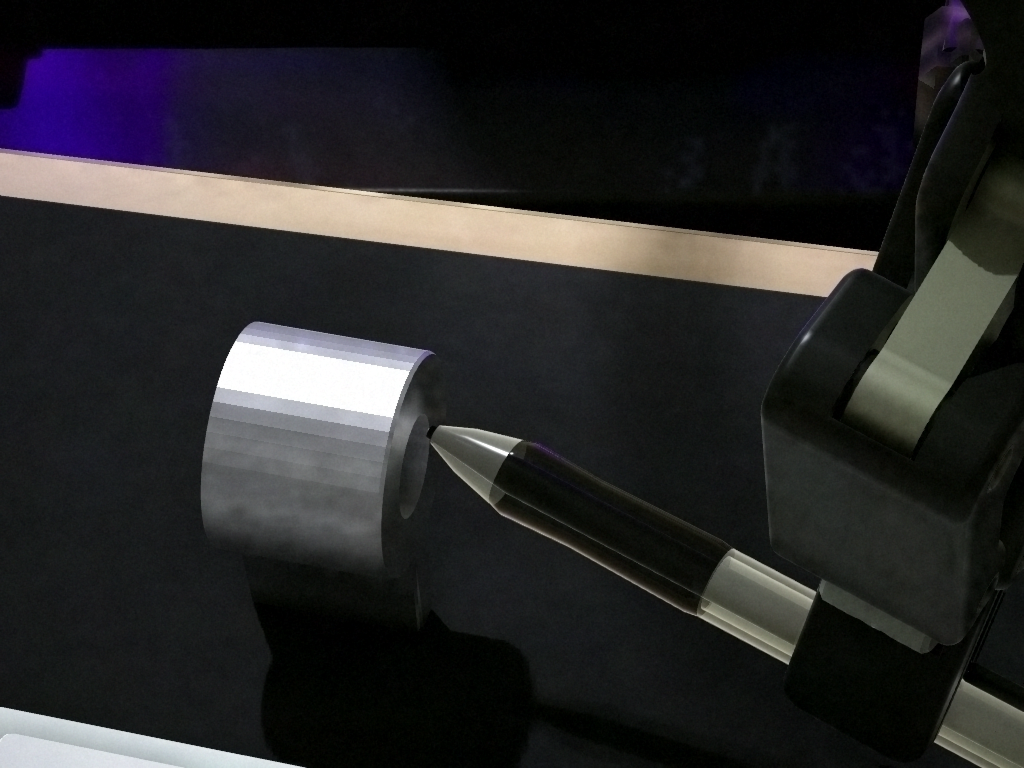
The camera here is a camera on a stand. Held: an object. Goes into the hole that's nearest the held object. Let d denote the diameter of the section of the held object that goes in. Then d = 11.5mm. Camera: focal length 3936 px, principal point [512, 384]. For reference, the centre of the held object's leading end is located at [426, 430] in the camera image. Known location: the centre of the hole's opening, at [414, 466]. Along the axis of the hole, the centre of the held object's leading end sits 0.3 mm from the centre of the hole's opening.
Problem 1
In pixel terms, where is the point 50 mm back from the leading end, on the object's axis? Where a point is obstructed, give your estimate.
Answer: [731, 590]
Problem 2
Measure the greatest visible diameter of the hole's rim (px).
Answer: 107 px
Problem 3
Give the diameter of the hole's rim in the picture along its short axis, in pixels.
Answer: 25 px
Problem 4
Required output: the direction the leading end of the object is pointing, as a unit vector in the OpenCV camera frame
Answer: [-0.86, -0.44, 0.26]
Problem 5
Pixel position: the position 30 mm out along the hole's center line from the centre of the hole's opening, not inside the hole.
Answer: [618, 502]
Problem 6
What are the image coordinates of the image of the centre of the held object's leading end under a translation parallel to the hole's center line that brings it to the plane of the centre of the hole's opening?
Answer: [425, 430]
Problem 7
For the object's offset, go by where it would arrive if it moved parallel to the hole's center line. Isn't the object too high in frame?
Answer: Yes
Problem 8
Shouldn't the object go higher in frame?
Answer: No
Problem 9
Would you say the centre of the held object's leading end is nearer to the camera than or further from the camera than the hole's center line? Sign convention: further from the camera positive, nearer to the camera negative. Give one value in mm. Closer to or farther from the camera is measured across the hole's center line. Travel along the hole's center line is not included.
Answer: 3
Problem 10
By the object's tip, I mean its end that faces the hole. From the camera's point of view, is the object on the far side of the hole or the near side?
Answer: The far side
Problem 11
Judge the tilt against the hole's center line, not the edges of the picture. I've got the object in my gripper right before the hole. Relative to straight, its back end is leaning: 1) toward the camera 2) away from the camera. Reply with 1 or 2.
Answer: 1
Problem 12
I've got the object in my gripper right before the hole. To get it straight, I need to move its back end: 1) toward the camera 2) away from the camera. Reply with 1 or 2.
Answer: 2
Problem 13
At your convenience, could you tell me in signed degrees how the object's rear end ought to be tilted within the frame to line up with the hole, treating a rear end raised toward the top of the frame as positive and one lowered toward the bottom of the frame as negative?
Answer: +17°
